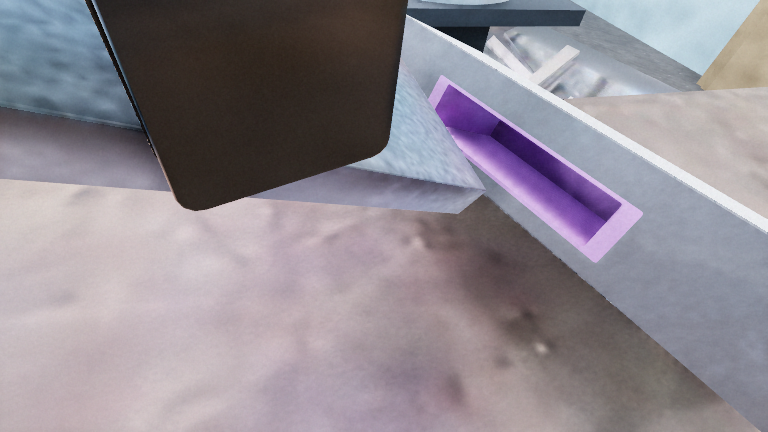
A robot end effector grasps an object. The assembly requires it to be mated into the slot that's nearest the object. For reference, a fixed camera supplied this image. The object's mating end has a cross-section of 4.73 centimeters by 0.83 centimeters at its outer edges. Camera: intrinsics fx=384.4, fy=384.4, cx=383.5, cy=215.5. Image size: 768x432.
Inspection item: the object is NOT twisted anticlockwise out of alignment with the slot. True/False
True
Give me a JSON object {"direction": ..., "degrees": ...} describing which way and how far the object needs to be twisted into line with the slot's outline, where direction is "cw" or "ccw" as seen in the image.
{"direction": "ccw", "degrees": 15.1}
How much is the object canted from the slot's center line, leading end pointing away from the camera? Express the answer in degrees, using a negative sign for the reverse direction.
1.5
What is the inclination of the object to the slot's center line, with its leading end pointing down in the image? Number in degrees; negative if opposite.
4.8
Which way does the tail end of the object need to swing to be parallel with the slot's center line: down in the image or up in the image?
down
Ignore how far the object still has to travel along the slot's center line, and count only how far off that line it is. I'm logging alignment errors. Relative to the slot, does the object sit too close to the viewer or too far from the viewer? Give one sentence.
It sits too far from the viewer.
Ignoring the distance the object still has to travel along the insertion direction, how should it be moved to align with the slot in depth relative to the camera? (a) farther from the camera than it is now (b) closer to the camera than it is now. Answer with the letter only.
b
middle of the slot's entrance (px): [507, 155]
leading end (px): [425, 123]
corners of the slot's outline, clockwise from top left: [448, 83], [622, 204], [582, 248], [427, 122]
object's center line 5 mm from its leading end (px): [412, 118]
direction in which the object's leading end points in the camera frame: [0.68, 0.04, 0.73]
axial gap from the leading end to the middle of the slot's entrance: 11 mm
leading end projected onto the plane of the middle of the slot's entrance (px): [451, 129]
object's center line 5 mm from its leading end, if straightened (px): [411, 120]
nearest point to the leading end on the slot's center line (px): [482, 151]
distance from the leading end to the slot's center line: 17 mm
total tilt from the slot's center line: 5.0 degrees
